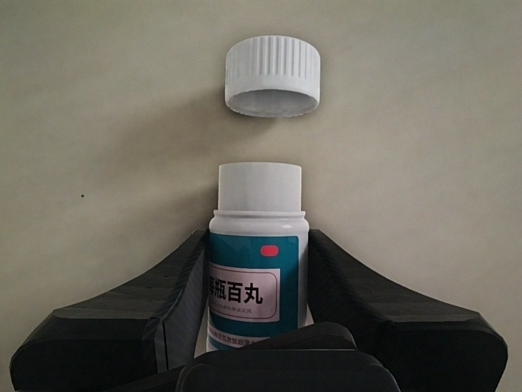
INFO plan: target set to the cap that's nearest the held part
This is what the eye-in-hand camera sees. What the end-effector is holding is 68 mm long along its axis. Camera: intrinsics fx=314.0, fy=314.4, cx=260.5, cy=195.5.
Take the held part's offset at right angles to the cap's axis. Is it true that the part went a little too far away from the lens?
No
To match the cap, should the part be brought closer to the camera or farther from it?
Farther
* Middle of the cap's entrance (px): [271, 105]
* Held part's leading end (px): [260, 167]
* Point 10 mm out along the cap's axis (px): [271, 131]
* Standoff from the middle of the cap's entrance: 24.1 mm
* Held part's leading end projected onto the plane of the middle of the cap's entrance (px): [261, 103]
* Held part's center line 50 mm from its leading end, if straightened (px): [257, 303]
